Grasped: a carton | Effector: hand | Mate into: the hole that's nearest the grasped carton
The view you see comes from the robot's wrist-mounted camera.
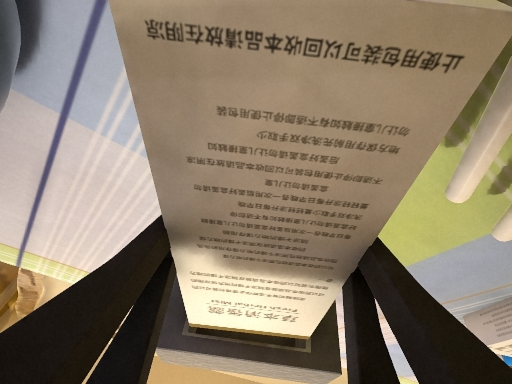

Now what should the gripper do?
Shift the carton 1.8 mm toward the viewer. Then push it straight in.
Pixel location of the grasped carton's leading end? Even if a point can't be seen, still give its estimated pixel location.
(251, 301)
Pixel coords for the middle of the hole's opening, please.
(250, 308)
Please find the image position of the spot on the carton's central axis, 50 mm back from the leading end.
(260, 251)
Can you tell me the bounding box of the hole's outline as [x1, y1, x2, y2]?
[187, 273, 305, 349]
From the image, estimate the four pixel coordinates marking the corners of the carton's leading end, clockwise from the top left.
(202, 268), (305, 280), (308, 340), (189, 326)
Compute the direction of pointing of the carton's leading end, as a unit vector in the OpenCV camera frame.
[-0.08, 0.70, 0.71]
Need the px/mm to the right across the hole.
1.8
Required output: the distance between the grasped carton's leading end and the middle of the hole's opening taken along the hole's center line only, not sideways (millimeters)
4.5 mm
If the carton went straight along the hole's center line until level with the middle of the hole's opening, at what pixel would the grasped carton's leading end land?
(251, 305)
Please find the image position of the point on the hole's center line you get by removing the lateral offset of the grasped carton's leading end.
(251, 305)
